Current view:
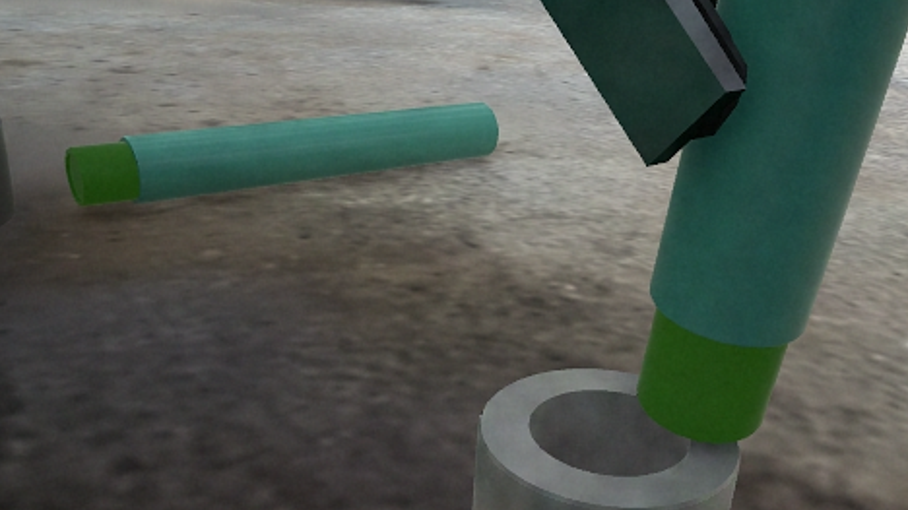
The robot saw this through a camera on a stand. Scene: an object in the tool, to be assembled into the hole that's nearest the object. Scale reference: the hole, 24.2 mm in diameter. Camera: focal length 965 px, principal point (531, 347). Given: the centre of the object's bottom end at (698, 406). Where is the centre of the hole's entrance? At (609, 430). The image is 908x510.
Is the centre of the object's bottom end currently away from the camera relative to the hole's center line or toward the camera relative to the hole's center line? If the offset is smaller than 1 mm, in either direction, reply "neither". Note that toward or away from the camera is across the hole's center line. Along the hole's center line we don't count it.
Away

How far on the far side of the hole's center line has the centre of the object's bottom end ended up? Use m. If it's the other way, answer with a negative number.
0.0099

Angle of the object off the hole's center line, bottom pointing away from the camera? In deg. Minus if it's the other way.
3.3

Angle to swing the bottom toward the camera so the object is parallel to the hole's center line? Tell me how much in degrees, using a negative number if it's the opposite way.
3.3

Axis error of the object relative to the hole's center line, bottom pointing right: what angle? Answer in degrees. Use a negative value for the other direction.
-4.6

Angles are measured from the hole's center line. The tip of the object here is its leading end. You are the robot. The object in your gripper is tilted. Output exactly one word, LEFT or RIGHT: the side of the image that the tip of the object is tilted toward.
LEFT

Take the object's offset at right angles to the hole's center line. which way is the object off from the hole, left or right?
right

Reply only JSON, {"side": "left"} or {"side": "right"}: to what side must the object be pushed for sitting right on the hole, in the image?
{"side": "left"}
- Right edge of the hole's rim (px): (690, 444)
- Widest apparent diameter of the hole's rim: 163 px
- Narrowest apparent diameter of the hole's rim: 84 px
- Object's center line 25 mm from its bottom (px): (739, 263)
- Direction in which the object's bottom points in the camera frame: [-0.15, 0.85, 0.51]
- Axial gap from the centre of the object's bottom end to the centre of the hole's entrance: 0.0010 m
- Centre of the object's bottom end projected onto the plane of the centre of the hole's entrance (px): (697, 411)
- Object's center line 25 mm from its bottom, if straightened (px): (725, 257)
